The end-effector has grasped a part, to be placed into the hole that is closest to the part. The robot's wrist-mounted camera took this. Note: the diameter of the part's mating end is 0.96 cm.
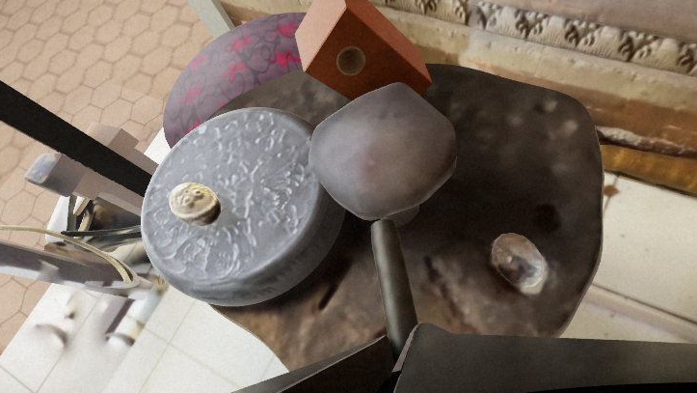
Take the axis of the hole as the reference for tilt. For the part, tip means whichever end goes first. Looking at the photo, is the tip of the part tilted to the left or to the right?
To the right.

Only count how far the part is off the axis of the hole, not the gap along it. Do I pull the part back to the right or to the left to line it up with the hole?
right

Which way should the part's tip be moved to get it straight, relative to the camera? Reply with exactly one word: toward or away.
toward

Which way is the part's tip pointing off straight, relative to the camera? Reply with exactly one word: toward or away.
away
